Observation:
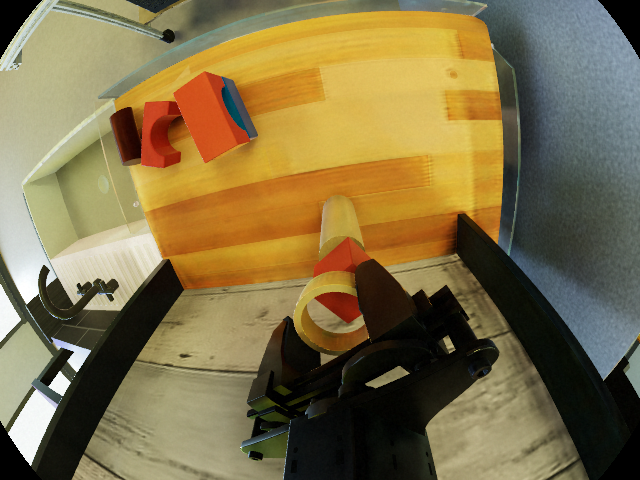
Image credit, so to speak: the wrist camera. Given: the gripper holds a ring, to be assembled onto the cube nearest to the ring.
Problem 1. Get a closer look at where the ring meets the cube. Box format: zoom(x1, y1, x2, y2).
zoom(220, 220, 420, 420)
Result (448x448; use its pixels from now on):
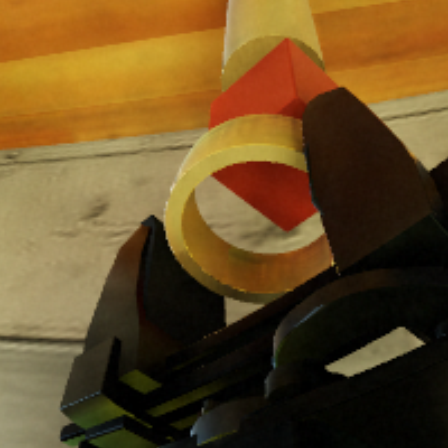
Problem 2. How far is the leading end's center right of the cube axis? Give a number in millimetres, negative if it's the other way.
-6.0
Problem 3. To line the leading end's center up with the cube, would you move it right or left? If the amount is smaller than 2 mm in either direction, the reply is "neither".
right
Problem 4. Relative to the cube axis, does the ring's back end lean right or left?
left
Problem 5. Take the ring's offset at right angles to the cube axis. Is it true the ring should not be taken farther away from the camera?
Yes
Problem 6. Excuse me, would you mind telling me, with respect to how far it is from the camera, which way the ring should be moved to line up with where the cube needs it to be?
Nearer the camera
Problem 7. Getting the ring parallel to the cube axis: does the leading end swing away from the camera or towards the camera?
towards
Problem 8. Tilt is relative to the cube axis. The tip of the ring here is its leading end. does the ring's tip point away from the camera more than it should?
yes
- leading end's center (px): (267, 195)
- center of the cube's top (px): (291, 172)
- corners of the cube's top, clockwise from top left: (202, 171), (296, 95), (379, 170), (287, 235)
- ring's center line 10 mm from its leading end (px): (263, 219)
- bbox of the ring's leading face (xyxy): [179, 113, 357, 265]
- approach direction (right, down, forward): [0.04, -0.43, 0.90]
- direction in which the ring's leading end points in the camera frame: [0.14, -0.28, 0.95]
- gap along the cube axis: 5.8 mm
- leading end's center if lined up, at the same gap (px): (293, 188)
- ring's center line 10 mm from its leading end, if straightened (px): (268, 225)
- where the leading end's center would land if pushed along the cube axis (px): (266, 179)
